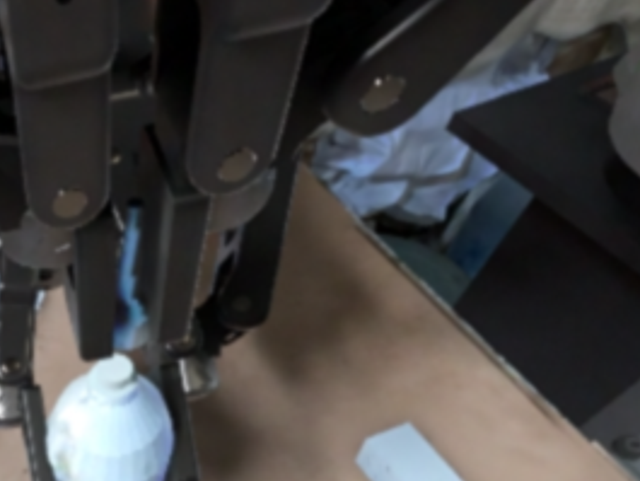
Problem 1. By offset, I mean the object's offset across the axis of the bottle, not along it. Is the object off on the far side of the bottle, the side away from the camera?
No

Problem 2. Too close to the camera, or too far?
Too close.

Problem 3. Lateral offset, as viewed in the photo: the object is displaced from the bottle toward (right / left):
Right
